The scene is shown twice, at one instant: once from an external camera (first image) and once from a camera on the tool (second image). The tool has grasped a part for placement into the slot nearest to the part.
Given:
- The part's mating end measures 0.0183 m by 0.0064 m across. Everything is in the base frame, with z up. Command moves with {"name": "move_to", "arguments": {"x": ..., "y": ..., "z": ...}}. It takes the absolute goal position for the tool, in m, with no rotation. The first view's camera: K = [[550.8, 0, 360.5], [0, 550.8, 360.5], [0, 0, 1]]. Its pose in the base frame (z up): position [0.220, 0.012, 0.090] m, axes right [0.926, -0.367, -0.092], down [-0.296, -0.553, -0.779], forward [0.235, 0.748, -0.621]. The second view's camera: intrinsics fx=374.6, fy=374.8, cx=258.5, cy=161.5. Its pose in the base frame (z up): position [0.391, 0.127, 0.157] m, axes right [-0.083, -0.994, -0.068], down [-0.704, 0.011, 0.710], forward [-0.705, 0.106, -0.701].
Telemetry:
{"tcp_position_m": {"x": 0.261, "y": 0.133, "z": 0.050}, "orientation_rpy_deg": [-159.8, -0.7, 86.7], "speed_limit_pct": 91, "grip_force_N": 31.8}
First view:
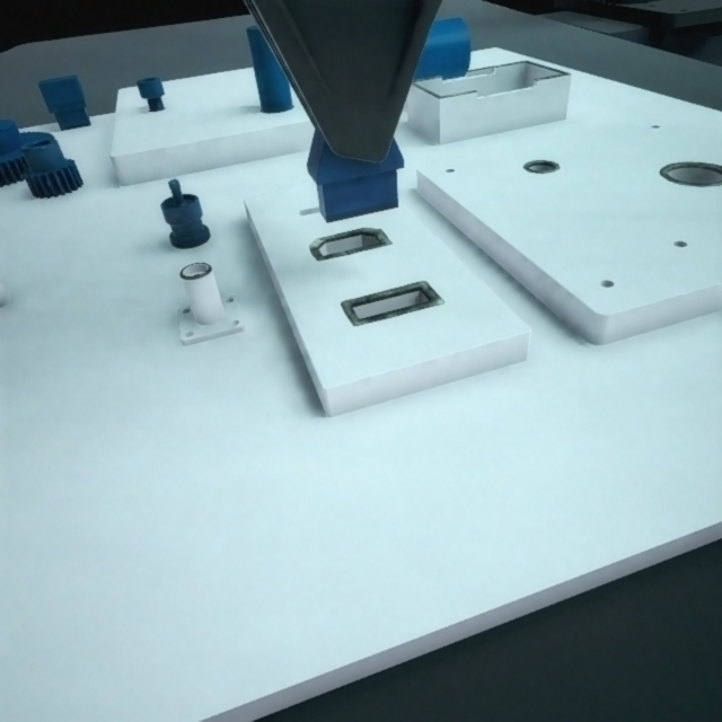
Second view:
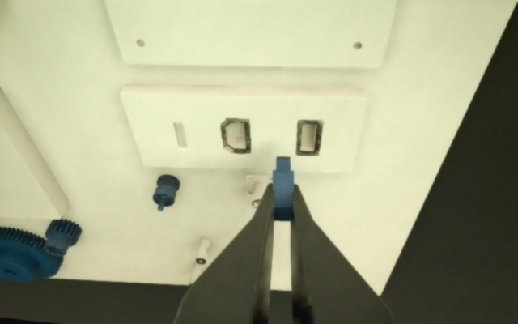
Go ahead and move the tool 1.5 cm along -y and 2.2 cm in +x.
{"name": "move_to", "arguments": {"x": 0.283, "y": 0.118, "z": 0.050}}
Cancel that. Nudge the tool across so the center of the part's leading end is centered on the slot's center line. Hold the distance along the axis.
{"name": "move_to", "arguments": {"x": 0.263, "y": 0.120, "z": 0.050}}
